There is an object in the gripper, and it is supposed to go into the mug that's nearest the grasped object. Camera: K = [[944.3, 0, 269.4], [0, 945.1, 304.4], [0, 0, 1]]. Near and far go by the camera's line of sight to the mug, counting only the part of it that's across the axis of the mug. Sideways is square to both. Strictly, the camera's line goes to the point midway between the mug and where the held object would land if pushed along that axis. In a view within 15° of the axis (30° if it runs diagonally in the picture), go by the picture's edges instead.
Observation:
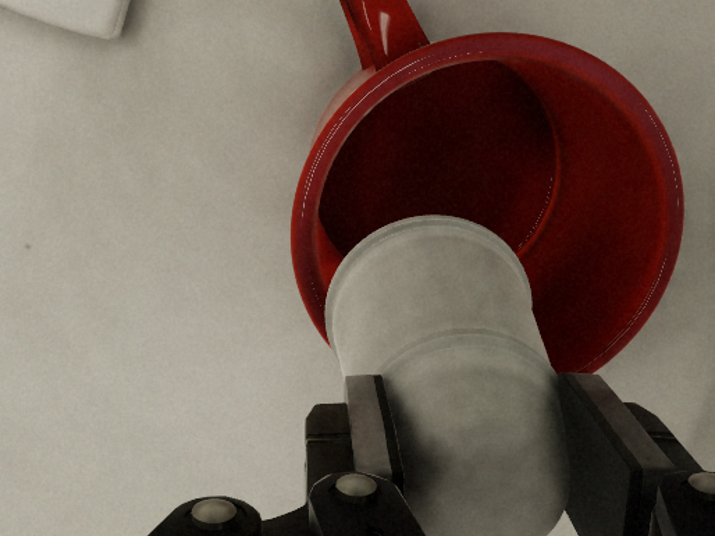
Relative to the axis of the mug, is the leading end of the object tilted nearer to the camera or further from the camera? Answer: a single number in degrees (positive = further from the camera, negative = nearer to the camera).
-5.3

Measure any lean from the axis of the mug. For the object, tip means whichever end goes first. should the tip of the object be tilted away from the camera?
yes

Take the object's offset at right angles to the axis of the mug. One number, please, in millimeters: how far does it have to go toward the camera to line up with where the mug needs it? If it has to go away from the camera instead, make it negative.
+3 mm

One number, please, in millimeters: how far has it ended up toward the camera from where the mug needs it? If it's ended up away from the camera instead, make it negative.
-3 mm

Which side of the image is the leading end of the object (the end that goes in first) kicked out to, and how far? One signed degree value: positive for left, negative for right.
-3.3°

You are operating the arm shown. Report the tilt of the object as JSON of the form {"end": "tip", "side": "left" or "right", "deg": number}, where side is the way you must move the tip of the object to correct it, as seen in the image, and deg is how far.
{"end": "tip", "side": "left", "deg": 3.3}

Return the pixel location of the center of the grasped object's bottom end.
(426, 310)

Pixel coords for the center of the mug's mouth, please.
(488, 236)

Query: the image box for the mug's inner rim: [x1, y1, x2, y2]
[313, 57, 667, 395]

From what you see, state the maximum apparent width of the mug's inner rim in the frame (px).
362 px

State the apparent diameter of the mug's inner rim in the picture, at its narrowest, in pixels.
333 px

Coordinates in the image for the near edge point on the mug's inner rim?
(398, 84)

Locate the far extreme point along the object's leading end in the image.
(475, 385)

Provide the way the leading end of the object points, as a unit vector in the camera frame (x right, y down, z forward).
[0.01, -0.42, 0.91]

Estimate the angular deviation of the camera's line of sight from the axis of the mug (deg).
19.0°

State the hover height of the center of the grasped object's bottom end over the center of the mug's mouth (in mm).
14 mm

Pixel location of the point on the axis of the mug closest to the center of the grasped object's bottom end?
(502, 253)

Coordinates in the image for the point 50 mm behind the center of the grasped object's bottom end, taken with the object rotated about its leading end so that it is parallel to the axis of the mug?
(468, 404)

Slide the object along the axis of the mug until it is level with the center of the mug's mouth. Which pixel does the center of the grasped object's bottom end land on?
(418, 291)
